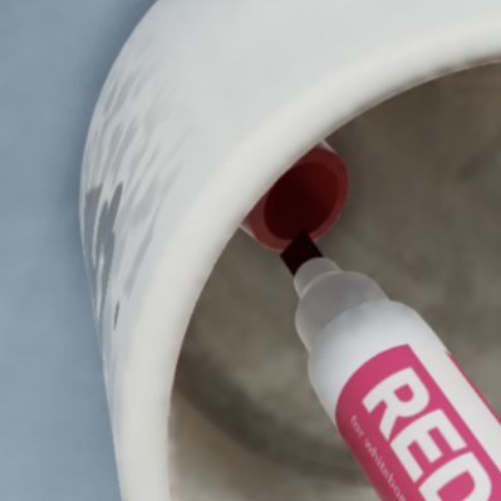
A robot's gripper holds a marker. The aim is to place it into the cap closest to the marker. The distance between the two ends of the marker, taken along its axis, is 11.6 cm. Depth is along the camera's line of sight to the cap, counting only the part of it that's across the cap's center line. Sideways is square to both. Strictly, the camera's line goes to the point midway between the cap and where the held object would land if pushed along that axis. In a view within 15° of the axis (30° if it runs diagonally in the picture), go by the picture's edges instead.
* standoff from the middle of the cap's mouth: 11 mm
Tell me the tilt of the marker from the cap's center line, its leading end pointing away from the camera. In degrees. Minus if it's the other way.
11.1
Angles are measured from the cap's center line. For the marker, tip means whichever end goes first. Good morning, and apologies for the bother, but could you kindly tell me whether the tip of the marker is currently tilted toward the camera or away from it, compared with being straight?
Away
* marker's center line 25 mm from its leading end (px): (373, 352)
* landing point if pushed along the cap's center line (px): (252, 200)
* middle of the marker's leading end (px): (299, 244)
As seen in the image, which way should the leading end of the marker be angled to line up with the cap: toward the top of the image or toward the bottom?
bottom
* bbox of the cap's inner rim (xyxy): [263, 162, 338, 239]
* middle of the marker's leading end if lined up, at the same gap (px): (348, 243)
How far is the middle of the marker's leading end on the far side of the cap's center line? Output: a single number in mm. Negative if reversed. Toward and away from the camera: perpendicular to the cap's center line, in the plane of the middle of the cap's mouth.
-7
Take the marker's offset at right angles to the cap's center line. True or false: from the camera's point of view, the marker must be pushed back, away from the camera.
True
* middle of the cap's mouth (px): (301, 201)
